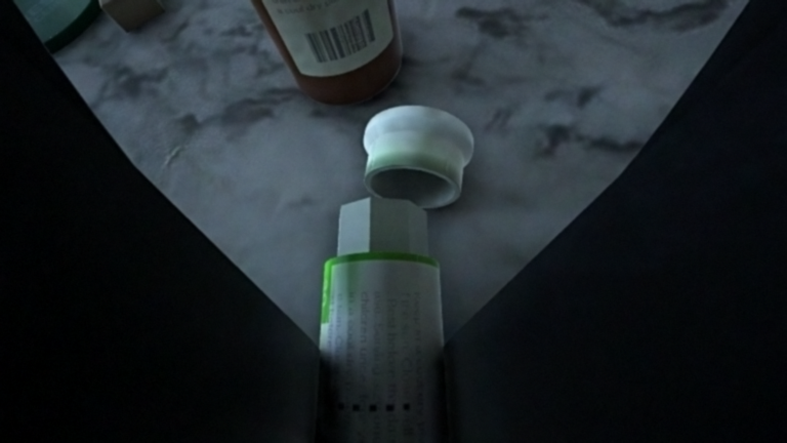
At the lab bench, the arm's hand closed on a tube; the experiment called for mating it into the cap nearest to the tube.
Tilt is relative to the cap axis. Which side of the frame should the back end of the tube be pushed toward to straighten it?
Left
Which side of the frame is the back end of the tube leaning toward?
Right
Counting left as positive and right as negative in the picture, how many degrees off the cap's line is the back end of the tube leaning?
-9°
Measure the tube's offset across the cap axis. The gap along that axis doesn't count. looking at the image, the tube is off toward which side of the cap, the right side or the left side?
the left side
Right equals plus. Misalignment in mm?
-7.2 mm
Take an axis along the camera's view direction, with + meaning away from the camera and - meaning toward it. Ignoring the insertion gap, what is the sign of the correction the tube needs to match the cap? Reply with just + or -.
+
